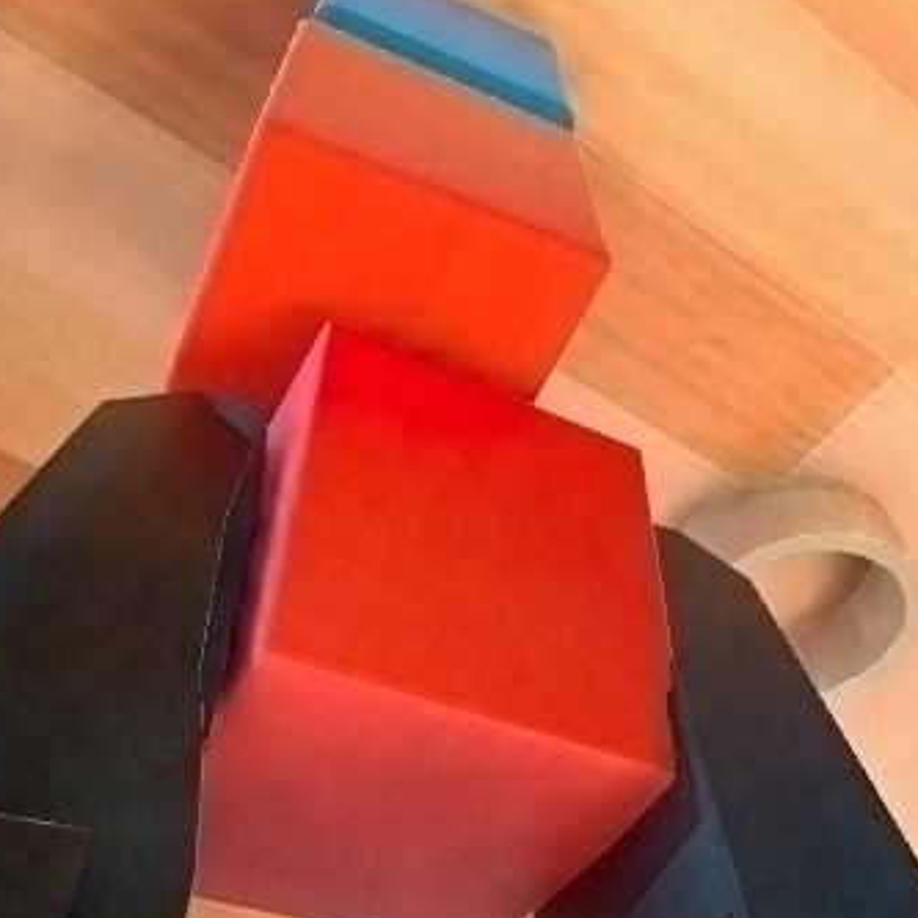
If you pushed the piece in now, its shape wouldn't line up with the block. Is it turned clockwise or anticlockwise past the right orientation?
It's turned clockwise past it.

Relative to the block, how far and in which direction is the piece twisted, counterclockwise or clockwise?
It's twisted 4° clockwise.

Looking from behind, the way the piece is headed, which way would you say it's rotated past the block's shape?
Clockwise.

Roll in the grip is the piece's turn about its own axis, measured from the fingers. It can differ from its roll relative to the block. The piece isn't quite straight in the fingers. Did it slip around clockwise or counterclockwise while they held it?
It slipped around clockwise, 6 degrees.

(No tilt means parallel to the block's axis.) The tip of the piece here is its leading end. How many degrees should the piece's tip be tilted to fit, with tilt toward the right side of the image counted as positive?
-2°

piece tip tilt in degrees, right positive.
2

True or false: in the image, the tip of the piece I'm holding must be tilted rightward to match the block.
False

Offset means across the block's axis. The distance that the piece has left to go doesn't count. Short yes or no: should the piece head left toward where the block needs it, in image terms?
Yes

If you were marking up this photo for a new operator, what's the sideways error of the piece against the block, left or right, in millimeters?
Right, 9.0 mm

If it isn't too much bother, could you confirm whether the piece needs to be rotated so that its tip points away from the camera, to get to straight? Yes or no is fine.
Yes

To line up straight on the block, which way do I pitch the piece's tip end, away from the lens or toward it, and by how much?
Away from the lens, 6°

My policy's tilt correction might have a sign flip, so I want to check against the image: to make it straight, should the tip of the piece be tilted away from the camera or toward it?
The tip should be tilted away from the camera.
